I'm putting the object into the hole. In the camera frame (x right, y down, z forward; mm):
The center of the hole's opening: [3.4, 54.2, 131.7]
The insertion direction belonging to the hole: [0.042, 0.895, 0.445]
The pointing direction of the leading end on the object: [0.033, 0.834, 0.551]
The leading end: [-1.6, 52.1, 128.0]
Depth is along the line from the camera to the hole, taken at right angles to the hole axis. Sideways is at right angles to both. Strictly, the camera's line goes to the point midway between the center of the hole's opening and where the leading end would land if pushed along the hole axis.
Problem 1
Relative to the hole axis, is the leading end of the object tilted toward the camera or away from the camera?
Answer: Away
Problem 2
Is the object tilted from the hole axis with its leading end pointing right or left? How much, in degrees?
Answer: 0°
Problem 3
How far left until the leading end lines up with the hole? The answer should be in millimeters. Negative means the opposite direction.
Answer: -4.9
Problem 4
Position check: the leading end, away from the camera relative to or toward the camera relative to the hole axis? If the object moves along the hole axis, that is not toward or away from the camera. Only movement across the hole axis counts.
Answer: Toward
